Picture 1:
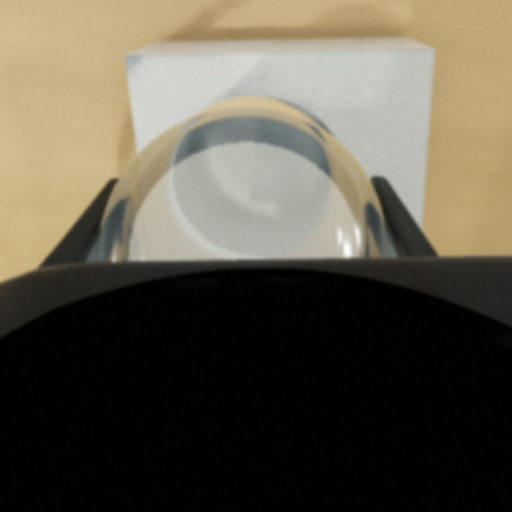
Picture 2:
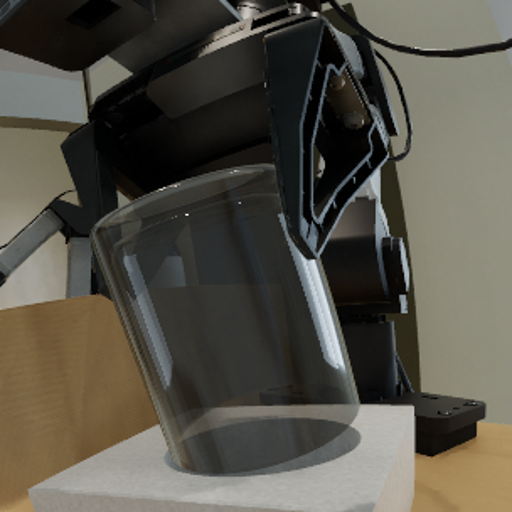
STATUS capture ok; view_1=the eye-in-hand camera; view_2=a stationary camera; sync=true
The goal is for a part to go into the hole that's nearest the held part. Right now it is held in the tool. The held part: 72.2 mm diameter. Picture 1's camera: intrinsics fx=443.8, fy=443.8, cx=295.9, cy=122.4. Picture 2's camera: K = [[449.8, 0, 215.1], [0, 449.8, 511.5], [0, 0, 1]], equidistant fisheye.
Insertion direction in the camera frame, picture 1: [-0.02, -0.29, 0.96]
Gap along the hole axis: 9 mm
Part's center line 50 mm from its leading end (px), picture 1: (248, 214)
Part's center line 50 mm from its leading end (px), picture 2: (220, 290)
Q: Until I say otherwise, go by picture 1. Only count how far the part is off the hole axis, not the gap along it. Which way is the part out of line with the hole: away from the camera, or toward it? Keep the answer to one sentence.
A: It is out of line toward the camera.
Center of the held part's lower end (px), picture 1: (250, 182)
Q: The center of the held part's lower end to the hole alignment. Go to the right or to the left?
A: Right
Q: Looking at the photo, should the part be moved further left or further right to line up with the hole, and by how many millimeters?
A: Further right, 4 mm
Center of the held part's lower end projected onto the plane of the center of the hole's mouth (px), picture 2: (265, 444)
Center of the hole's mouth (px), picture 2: (261, 441)
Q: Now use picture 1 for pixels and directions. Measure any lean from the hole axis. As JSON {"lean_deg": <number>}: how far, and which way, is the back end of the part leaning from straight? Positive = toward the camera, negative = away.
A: {"lean_deg": 14}
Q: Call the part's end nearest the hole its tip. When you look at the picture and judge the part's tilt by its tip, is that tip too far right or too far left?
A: The tip is too far left.
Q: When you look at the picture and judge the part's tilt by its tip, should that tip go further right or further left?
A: The tip should go further right.
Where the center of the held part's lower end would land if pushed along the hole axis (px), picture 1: (252, 173)
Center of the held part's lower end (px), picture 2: (262, 420)
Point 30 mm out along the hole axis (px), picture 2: (252, 364)
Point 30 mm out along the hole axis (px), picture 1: (255, 214)
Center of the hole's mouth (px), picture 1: (259, 181)
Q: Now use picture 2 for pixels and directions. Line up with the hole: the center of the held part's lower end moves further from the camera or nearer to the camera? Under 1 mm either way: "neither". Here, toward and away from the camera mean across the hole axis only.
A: Further
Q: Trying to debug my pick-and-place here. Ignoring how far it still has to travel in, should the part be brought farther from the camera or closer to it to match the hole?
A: Farther
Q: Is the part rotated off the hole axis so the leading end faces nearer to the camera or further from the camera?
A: Further
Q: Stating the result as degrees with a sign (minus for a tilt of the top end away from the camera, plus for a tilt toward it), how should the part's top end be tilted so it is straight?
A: -10°
